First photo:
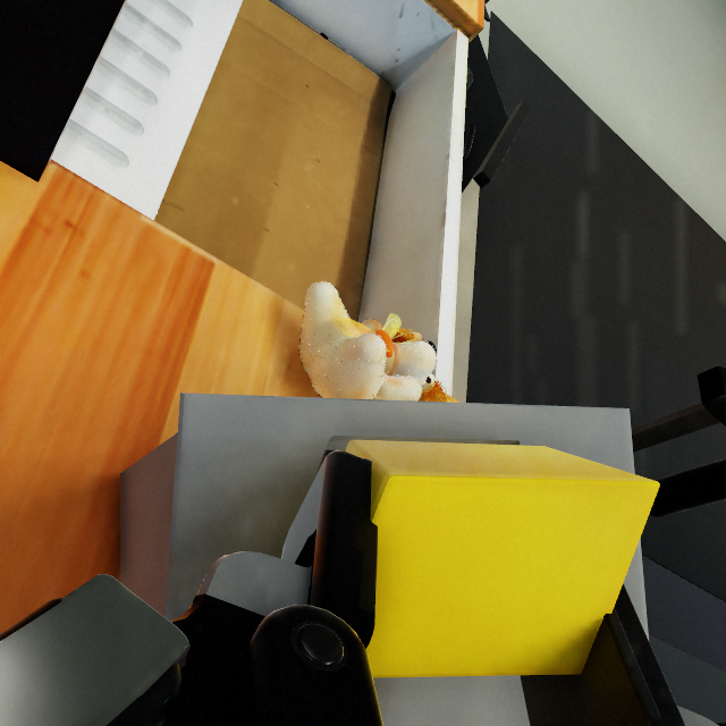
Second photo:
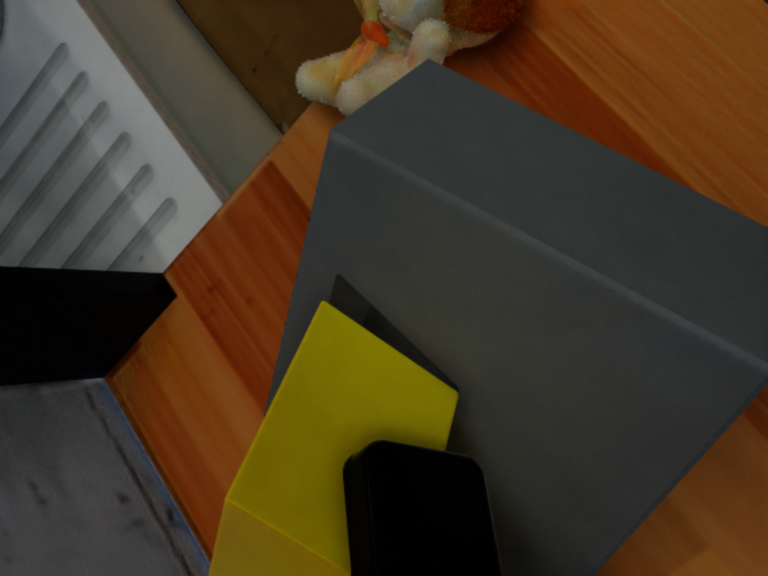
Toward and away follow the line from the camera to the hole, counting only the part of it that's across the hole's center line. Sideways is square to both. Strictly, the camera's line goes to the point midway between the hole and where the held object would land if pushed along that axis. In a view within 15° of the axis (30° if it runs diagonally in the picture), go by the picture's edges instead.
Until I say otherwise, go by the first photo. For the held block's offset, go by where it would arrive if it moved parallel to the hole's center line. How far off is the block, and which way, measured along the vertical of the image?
1.2 mm toward the bottom
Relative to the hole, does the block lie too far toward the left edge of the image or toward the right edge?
It lies too far toward the right edge.
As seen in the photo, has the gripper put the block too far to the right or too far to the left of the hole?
It has put it too far to the right.
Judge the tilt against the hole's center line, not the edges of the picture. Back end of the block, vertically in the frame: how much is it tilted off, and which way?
14°, down
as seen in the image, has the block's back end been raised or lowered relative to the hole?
it's been lowered.
